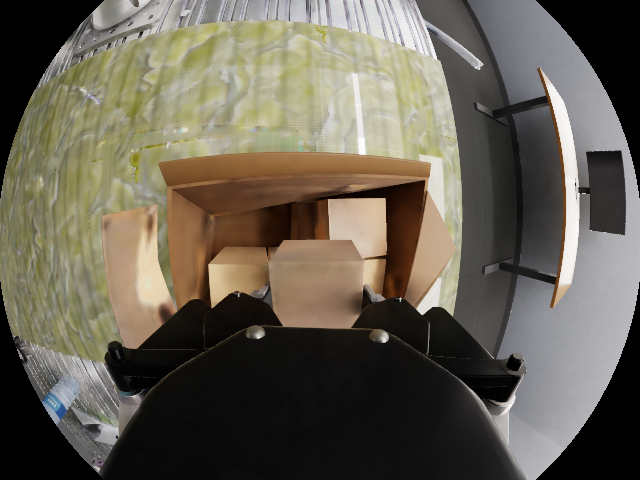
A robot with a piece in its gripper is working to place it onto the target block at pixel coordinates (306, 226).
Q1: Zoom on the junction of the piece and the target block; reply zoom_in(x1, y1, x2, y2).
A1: zoom_in(210, 160, 390, 340)
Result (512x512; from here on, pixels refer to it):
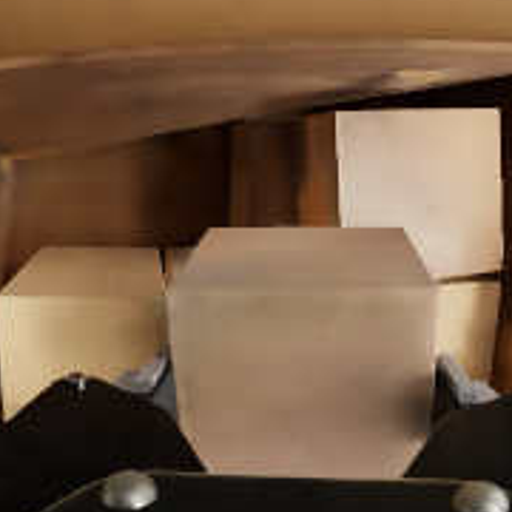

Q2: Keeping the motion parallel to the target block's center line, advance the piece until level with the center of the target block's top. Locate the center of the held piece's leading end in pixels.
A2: (266, 274)

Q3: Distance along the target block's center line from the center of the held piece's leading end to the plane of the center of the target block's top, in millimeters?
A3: Can't tell exactly when looking along the axis: about 60 to 86 mm. A look from the side would settle it.

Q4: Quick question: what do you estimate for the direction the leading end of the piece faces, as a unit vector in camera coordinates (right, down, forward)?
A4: [-0.02, -0.25, 0.97]

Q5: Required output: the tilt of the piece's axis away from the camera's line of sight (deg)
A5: 23

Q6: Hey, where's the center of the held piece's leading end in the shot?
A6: (308, 316)

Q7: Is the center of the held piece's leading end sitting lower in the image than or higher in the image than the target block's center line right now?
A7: Lower

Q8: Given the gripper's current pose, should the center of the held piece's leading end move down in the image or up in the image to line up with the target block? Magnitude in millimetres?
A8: 34.2 mm up

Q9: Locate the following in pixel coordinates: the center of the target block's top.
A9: (274, 189)

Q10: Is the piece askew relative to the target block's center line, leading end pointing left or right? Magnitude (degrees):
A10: 14° right

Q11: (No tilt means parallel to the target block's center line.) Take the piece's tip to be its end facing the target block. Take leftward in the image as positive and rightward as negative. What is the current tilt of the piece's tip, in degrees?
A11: -14°

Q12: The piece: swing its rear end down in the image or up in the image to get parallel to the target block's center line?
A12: Up

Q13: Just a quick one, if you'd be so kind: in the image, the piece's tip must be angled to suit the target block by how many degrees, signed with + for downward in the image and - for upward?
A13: +7°

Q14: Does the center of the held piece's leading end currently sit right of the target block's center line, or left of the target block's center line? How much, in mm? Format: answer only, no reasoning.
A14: 3.6 mm left

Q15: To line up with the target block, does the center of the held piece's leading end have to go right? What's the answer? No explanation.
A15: Yes
